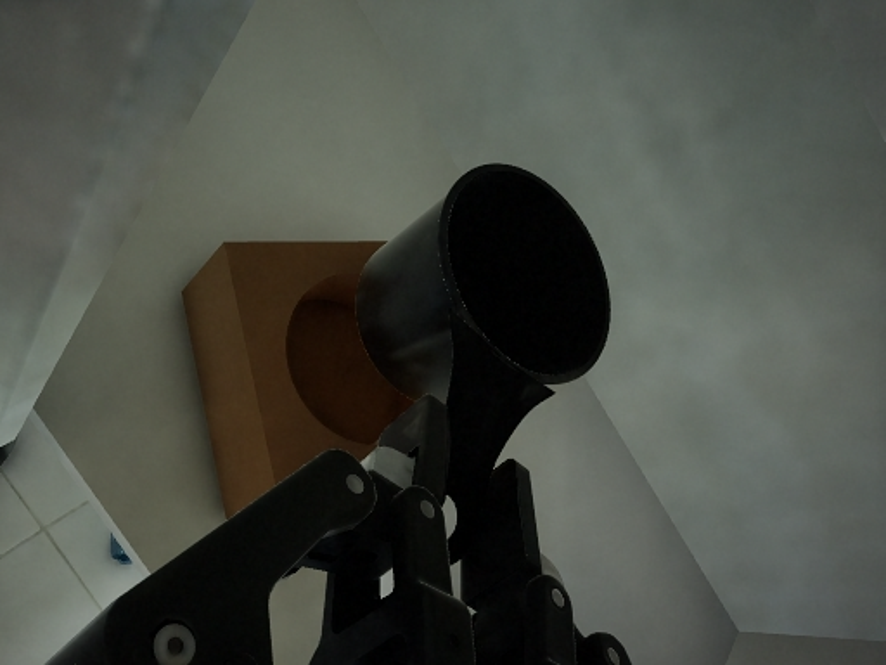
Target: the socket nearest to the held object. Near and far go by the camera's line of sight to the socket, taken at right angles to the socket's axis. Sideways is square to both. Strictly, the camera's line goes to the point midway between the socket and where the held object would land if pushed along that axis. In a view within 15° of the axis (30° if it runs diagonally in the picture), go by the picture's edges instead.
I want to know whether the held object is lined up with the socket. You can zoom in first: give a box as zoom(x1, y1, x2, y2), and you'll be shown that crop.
zoom(220, 170, 620, 570)
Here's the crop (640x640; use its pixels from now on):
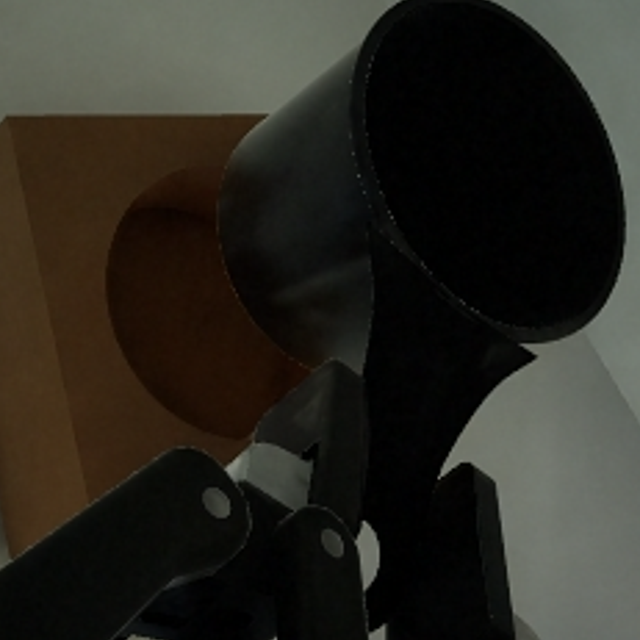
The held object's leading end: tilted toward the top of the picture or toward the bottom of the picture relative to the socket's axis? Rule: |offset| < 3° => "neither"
neither
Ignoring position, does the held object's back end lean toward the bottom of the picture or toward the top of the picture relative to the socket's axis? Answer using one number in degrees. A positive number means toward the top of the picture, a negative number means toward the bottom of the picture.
0
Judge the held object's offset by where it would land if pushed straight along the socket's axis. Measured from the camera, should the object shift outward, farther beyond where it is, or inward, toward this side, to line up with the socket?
Inward
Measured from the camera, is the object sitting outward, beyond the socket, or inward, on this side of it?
Outward
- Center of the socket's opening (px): [239, 298]
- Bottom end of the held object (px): [334, 244]
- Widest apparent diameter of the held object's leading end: 275 px
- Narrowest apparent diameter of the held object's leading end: 209 px
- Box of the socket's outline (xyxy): [105, 165, 353, 439]
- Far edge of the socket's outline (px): [335, 248]
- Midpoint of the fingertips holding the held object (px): [377, 447]
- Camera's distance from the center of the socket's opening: 26.9 cm
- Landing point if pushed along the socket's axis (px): [280, 272]
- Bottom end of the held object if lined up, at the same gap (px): [292, 270]
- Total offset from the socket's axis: 16 mm
